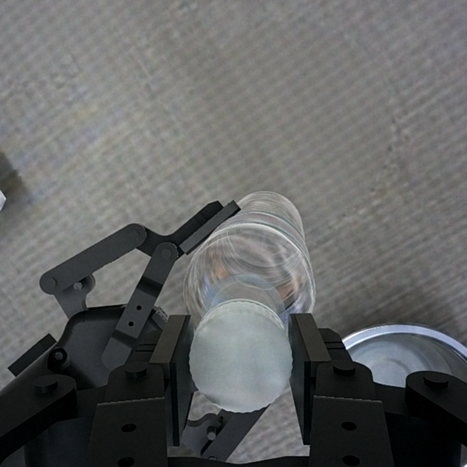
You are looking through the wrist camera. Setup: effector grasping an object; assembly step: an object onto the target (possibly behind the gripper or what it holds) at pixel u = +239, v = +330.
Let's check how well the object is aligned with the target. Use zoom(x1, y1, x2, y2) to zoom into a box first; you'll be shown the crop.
zoom(130, 250, 310, 430)
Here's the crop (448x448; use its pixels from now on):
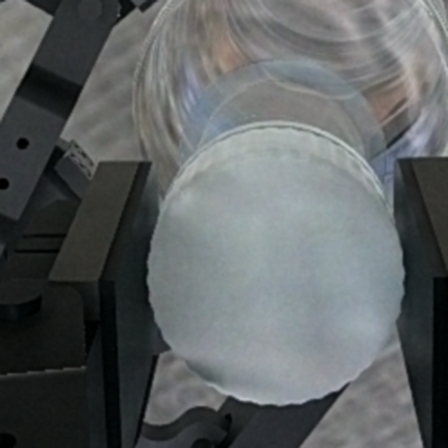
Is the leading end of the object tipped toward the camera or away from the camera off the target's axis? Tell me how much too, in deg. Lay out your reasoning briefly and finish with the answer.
Leading end at (276, 241)
10 mm back along its center line: (274, 263)
If it were straight, that would be at (269, 275)
The difference has a component of 11.8 px toward the camera
At about 7.84 px/mm, that's 11.8 / 7.84 = 1.5 mm
Its back end leans asin(1.5 / 10) = 9° that way, so its leading end points away from the camera
So: Away, 9°
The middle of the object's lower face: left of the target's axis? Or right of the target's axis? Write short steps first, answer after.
Leading end at (276, 241), target at (272, 199)
Gap along the axis ≈ 14.2 mm
Pushed straight on, it lands at (284, 199)
Its miss has a component of 11.9 px right
Scale that way ≈ 7.22 px/mm
Offset = 11.9 / 7.22 = 1.6 mm
So: Right
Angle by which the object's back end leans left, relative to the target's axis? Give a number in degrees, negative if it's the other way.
-2
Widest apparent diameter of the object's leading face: 241 px
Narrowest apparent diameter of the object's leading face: 236 px
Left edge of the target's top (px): (184, 179)
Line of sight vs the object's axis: 15°
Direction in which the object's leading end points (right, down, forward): [0.03, -0.04, 1.00]
